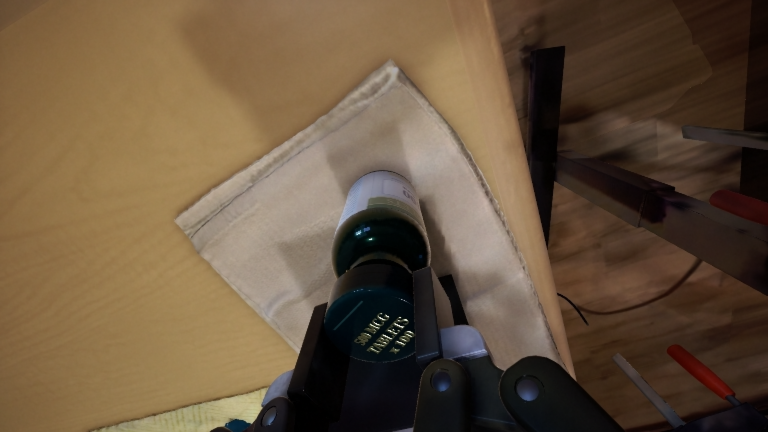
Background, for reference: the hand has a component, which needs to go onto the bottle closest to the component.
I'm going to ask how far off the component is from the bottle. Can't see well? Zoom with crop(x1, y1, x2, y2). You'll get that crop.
crop(290, 190, 460, 360)
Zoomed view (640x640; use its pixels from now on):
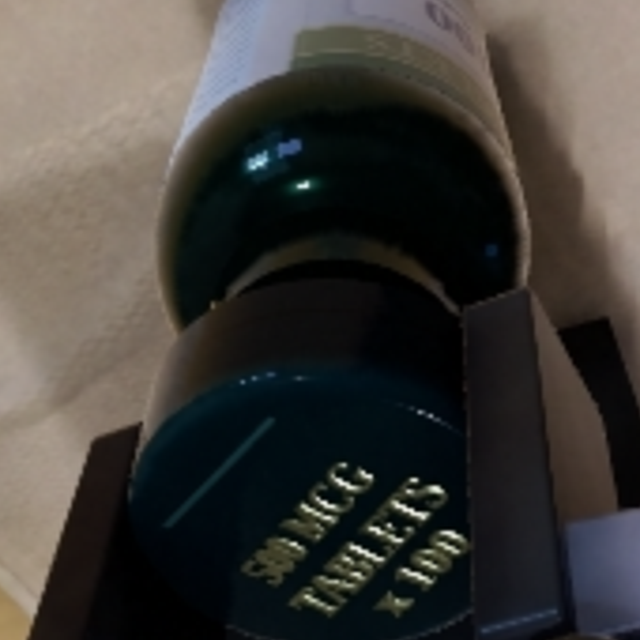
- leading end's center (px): x=334, y=420
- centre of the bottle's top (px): x=336, y=376
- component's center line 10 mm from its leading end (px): x=330, y=495
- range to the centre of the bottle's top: 12.8 cm
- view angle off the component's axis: 46°
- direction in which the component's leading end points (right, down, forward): [0.02, -0.49, 0.87]
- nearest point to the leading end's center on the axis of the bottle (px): x=334, y=408
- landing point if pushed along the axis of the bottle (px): x=335, y=388
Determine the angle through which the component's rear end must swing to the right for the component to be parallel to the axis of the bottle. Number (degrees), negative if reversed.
0
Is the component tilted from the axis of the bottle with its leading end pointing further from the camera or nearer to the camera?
nearer
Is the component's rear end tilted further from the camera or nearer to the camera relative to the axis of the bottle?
further
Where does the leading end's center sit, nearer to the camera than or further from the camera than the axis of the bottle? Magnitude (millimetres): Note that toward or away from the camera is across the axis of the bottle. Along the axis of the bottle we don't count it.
1.7 mm further
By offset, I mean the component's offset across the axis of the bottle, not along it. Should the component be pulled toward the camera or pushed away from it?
pulled
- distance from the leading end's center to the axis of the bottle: 1.7 mm
